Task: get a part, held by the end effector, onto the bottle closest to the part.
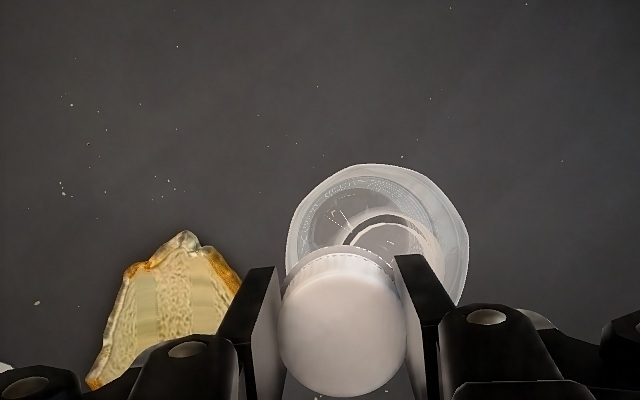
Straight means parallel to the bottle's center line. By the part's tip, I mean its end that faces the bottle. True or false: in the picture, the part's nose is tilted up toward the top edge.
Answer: True
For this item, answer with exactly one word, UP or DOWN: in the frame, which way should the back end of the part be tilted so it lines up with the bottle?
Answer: UP
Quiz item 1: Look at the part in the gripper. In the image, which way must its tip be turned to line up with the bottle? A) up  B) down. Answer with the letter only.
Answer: B
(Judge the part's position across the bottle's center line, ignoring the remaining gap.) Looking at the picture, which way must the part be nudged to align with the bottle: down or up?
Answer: Up
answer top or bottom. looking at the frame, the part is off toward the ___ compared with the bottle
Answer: bottom
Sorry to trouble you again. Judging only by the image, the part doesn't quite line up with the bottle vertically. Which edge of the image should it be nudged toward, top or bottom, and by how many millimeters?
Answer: Top, 6.5 mm
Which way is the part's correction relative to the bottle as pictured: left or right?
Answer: Right
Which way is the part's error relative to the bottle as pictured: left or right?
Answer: Left
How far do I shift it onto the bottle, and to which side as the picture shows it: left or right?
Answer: 12.5 mm to the right
